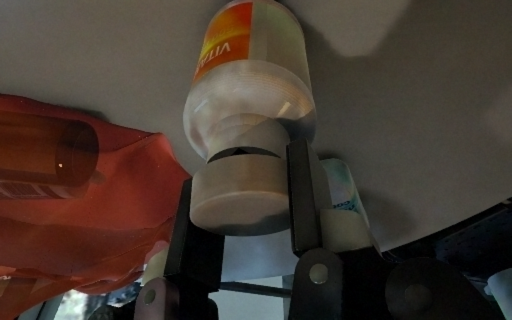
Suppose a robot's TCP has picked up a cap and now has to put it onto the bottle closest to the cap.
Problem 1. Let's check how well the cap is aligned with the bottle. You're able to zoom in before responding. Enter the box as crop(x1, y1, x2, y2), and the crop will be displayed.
crop(170, 60, 360, 250)
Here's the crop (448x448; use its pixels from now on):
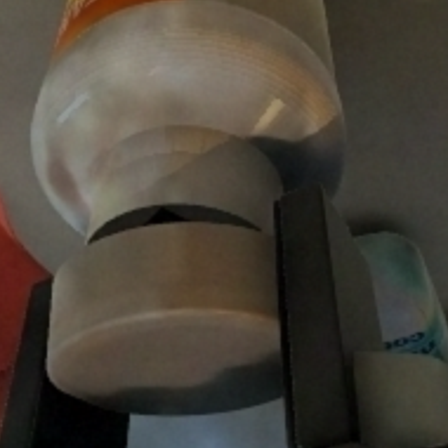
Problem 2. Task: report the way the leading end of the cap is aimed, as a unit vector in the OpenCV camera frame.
[-0.05, -0.84, 0.54]
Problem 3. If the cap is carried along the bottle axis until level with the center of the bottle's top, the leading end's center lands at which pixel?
(185, 270)
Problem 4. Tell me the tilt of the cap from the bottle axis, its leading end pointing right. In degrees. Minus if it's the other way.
-5
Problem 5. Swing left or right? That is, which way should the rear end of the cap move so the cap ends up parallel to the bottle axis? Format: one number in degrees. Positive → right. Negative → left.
-5
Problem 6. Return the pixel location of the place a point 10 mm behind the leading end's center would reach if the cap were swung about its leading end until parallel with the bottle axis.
(181, 351)
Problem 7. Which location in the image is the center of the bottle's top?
(182, 269)
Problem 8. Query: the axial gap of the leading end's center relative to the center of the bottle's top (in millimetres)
4 mm
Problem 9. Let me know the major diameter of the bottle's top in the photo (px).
199 px
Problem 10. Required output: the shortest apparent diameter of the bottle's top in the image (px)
119 px
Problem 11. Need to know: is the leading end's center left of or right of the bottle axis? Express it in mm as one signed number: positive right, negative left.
0
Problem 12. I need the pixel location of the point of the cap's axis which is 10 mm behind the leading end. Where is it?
(186, 355)
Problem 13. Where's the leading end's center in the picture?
(184, 293)
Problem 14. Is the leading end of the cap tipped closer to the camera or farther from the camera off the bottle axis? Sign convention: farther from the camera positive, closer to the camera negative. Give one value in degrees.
-7
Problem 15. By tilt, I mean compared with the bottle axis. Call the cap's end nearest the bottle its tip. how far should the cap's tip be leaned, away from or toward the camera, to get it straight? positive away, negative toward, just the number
+7°
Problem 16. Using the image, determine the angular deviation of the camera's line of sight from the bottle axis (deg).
54°
